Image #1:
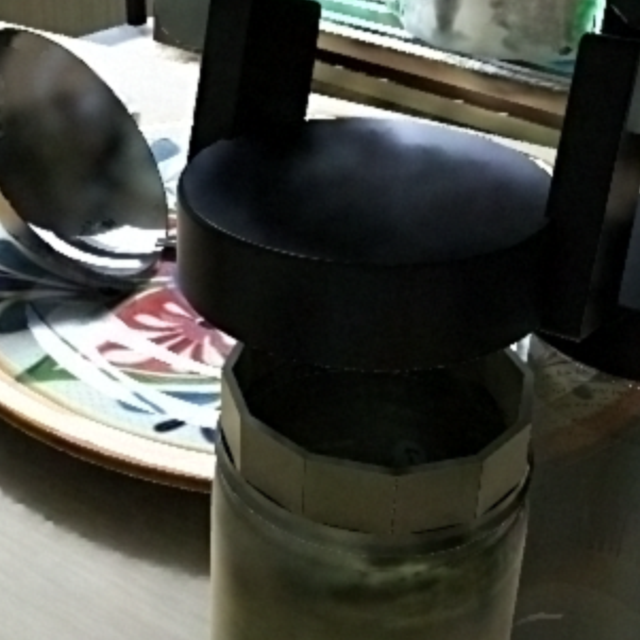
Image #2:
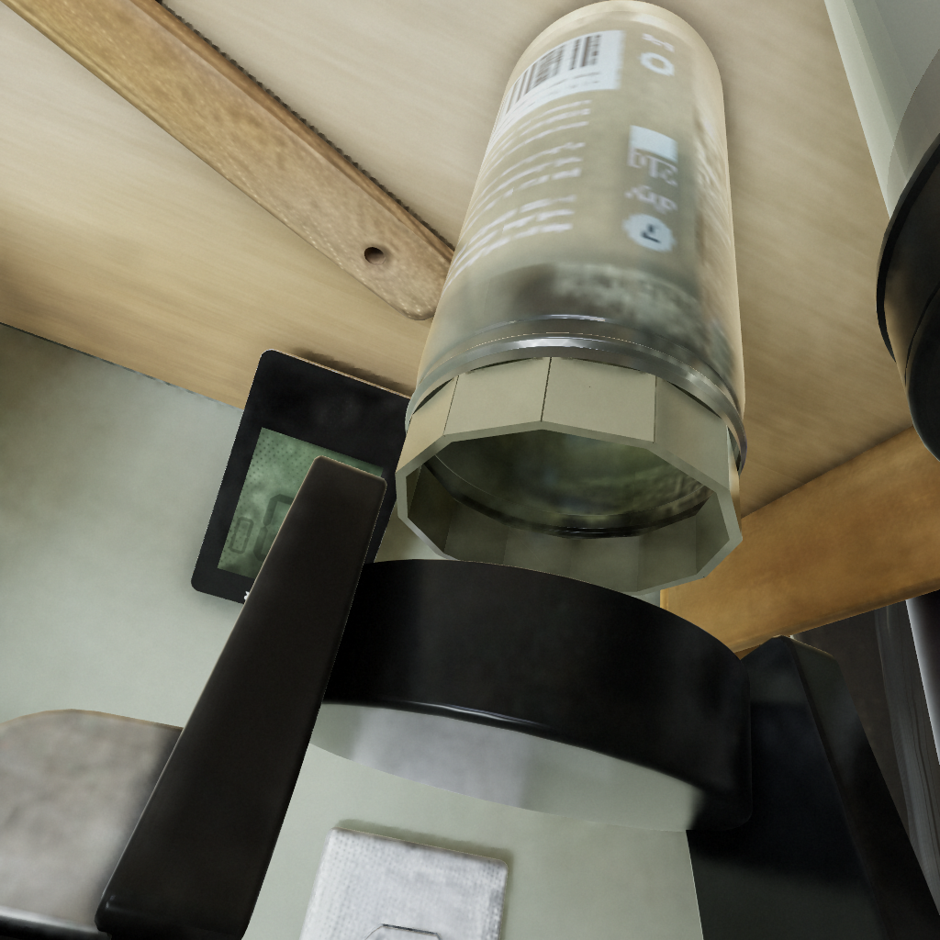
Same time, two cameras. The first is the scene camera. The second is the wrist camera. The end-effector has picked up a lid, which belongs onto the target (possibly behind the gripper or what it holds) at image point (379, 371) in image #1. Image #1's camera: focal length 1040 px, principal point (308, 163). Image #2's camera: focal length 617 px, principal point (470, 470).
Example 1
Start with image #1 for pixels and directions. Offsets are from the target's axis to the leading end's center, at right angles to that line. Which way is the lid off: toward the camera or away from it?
Toward the camera, 2 mm.
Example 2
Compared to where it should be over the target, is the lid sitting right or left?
left
